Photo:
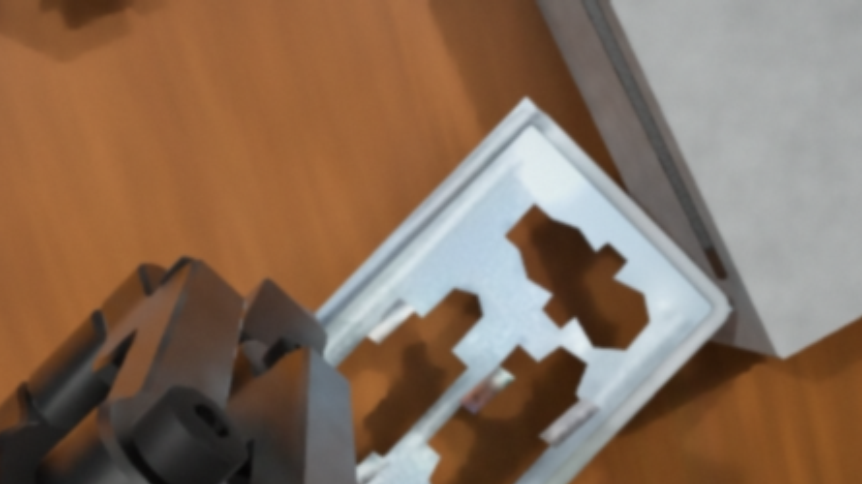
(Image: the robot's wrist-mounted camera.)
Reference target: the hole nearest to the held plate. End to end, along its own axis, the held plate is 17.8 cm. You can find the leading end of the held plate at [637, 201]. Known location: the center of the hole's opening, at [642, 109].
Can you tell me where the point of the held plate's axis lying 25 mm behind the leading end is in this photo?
[534, 309]
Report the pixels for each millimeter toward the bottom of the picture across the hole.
6.0
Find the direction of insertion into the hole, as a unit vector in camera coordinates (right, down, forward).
[0.88, -0.47, 0.07]
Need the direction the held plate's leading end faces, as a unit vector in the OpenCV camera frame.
[0.69, -0.72, 0.09]
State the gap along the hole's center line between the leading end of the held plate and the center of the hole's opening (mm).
8.5 mm
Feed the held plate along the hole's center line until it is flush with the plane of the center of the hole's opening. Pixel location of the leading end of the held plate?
[681, 178]
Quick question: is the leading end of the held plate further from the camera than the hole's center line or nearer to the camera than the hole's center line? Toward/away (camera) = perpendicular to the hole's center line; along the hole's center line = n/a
Nearer
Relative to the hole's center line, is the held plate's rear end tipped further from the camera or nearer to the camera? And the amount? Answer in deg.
Nearer, 3 degrees
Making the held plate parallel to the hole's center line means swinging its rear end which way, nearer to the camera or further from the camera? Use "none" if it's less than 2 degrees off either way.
Further
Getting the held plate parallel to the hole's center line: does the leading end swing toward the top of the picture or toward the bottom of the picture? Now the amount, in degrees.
Down, 18 degrees
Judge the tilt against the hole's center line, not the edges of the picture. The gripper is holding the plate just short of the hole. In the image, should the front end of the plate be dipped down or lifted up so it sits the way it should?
down
